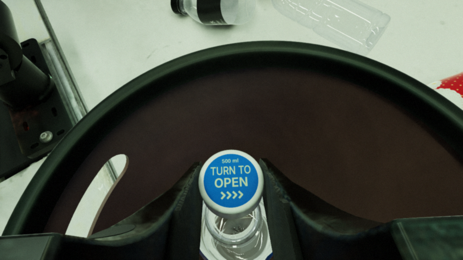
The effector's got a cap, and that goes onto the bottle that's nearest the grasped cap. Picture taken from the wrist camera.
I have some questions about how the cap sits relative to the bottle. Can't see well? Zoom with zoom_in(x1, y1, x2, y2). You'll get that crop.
zoom_in(160, 110, 310, 260)
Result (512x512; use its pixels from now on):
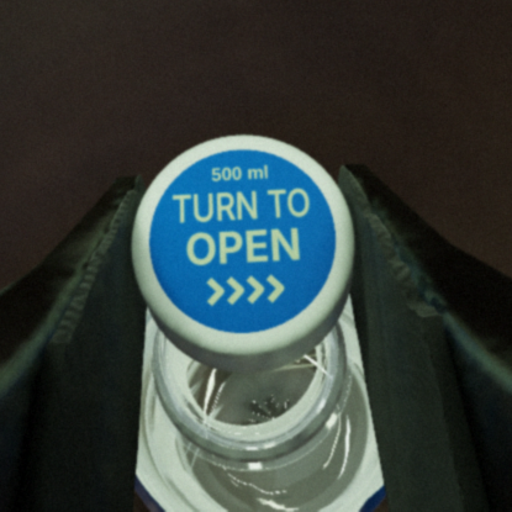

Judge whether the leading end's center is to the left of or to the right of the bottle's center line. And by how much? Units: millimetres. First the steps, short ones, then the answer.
Leading end at (246, 263), bottle at (243, 344)
Gap along the axis ≈ 1.3 mm
Pushed straight on, it lands at (246, 265)
Its miss has a component of 2.7 px to the right
Scale that way ≈ 6.85 px/mm
Offset = 2.7 / 6.85 = 0.4 mm
Answer: 0.4 mm right

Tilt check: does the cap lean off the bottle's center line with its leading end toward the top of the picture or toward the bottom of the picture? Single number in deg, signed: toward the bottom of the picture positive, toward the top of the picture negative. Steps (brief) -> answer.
Leading end at (246, 263)
10 mm back along its center line: (243, 246)
If it were straight, that would be at (242, 247)
The difference has a component of 0.6 px toward the top of the picture
At about 7.2 px/mm, that's 0.6 / 7.2 = 0.1 mm
Its upper end leans asin(0.1 / 10) = 1° that way, so its leading end points toward the bottom of the picture
Answer: 1

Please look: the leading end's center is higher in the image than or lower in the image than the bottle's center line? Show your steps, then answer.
Leading end at (246, 263), bottle at (243, 344)
Gap along the axis ≈ 1.3 mm
Pushed straight on, it lands at (246, 265)
Its miss has a component of 79.3 px toward the top of the picture
Scale that way ≈ 6.95 px/mm
Offset = 79.3 / 6.95 = 11.4 mm
Answer: Higher

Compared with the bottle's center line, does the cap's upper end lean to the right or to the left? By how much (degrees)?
1 deg right

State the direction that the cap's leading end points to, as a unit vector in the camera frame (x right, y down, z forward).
[0.04, 0.42, 0.91]

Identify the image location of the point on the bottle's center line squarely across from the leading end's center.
(243, 343)
